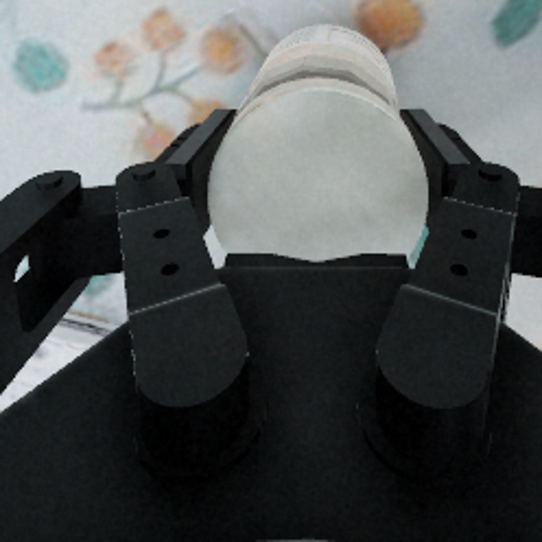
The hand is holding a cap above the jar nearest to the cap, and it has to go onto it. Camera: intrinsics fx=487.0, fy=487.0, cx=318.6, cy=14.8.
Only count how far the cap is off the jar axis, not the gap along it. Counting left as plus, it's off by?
-1.7 mm
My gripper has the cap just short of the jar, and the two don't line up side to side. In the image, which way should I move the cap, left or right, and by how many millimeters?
Left, 1.7 mm
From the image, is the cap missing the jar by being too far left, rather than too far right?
No
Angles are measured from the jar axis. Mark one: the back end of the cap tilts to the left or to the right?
right
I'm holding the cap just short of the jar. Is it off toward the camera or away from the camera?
It's off away from the camera.
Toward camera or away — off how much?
5.9 mm away from the camera.
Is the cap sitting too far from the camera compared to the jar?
Yes
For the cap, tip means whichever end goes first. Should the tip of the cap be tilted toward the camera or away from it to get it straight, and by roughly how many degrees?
Toward the camera, 8°
